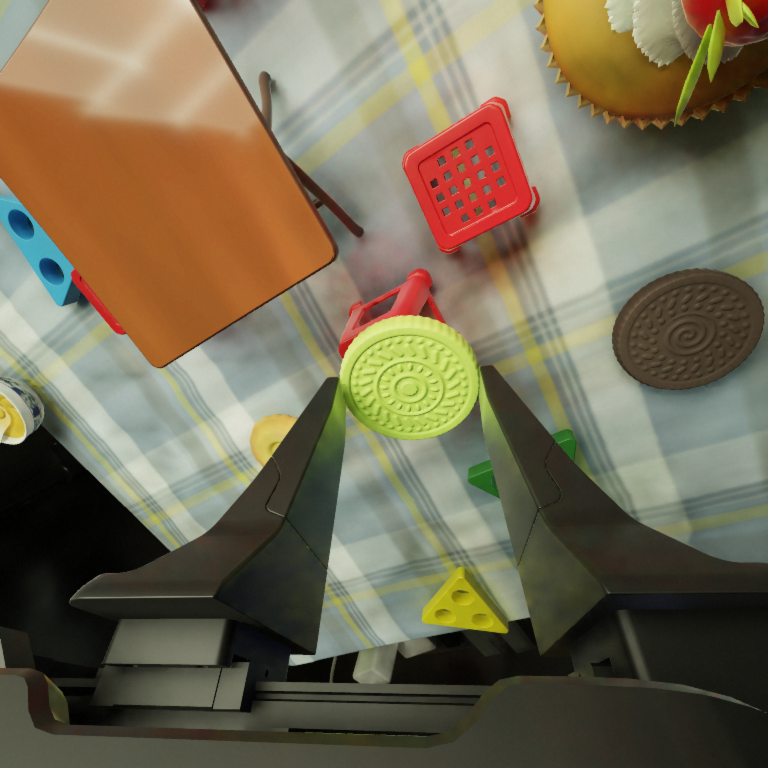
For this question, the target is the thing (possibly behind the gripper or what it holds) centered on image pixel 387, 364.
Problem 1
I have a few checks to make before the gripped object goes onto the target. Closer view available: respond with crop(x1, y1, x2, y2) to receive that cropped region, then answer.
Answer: crop(230, 210, 540, 520)
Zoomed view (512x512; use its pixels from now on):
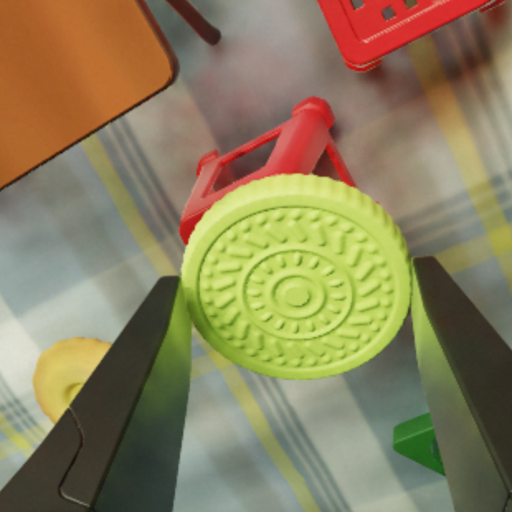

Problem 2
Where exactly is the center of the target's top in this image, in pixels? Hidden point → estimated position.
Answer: (260, 254)

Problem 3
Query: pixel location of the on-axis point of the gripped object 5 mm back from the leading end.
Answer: (296, 288)

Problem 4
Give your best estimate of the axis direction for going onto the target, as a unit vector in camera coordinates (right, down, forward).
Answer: [0.21, -0.45, 0.87]

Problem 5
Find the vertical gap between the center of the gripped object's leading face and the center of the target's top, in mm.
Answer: 7

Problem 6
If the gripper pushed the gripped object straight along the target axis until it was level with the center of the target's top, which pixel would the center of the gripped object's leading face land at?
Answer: (302, 258)

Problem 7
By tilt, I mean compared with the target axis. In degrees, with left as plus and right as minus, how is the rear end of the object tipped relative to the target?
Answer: -10.8°

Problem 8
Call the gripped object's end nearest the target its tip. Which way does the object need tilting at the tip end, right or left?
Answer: Right

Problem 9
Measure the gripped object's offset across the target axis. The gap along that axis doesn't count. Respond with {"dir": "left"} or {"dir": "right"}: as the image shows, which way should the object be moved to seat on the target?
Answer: {"dir": "left"}

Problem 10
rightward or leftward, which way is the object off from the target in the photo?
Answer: rightward

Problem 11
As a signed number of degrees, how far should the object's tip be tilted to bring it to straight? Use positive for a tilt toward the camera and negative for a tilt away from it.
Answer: -4.7°

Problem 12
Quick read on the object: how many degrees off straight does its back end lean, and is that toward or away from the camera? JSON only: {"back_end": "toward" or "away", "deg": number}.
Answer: {"back_end": "away", "deg": 4.7}
